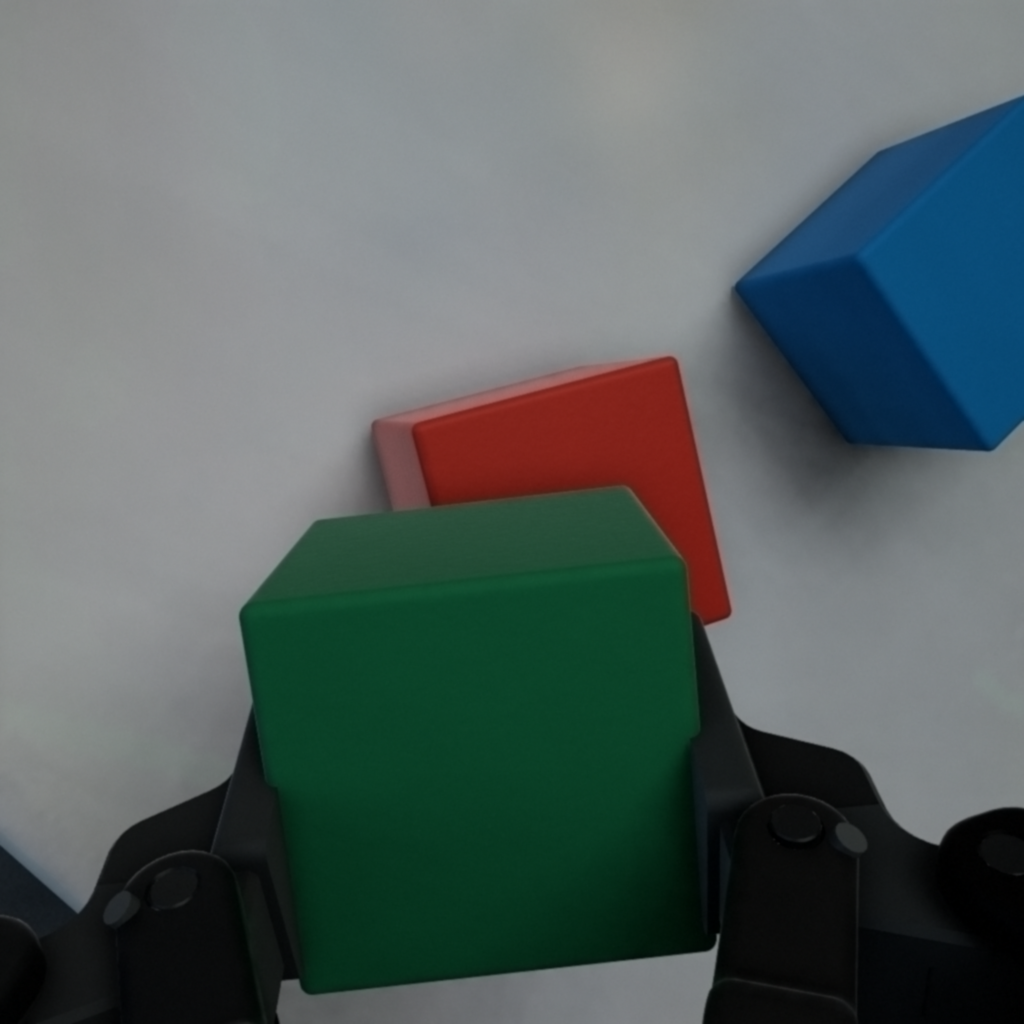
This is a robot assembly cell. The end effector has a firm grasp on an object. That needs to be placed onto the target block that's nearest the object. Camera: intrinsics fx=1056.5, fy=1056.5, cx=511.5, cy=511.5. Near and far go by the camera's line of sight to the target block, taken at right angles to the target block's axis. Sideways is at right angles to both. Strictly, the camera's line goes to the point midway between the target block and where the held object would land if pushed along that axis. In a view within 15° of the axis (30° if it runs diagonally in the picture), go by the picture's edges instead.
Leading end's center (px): (488, 649)
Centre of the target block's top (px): (582, 526)
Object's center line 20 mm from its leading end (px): (487, 694)
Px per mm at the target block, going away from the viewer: 5.4
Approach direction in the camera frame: [-0.27, -0.09, 0.96]
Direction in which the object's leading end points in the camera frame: [-0.02, -0.19, 0.98]
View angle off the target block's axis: 21 deg
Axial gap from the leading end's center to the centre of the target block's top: 11.9 mm
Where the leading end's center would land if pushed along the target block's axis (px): (470, 634)
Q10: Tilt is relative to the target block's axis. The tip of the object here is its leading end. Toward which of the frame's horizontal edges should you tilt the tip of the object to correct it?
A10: Toward the bottom edge
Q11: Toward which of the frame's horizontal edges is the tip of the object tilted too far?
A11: Toward the top edge
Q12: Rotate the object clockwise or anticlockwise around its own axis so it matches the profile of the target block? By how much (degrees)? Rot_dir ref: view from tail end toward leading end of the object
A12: 7 deg anticlockwise
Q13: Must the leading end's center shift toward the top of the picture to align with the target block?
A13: Yes
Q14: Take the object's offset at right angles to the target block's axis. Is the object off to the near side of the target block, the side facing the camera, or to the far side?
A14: near
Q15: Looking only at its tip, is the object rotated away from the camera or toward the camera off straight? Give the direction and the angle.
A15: Away from the camera, 10°
